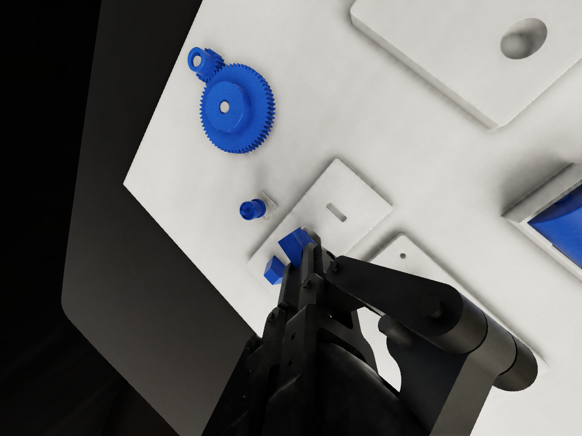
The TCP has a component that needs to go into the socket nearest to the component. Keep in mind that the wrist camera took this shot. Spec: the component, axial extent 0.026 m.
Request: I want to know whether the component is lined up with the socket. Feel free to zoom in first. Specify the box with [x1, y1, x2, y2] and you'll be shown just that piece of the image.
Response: [260, 170, 360, 270]
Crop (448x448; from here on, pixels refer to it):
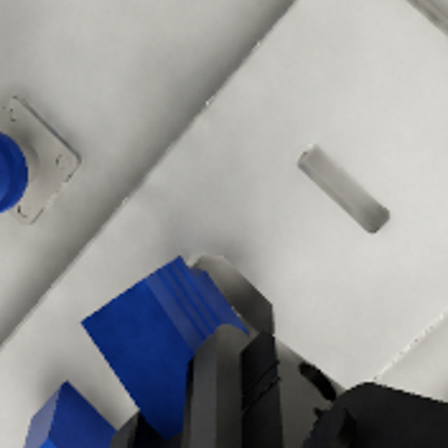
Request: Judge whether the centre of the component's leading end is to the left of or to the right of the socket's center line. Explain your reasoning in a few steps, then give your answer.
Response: Leading end at [208, 314], socket at [227, 301]
Gap along the axis ≈ 2.9 mm
Pushed straight in, it lands at [214, 309]
Its miss has a component of 13.6 px left
Scale that way ≈ 5.8 px/mm
Offset = 13.6 / 5.8 = 2.3 mm
=> left
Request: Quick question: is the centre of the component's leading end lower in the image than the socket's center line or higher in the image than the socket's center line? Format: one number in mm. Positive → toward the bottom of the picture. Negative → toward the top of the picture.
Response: +1.8
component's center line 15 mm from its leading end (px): [177, 340]
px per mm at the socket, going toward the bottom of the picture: 5.8
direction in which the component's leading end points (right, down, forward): [0.37, -0.17, 0.91]
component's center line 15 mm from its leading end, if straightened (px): [177, 341]
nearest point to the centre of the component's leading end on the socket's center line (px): [222, 305]
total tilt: 1 deg
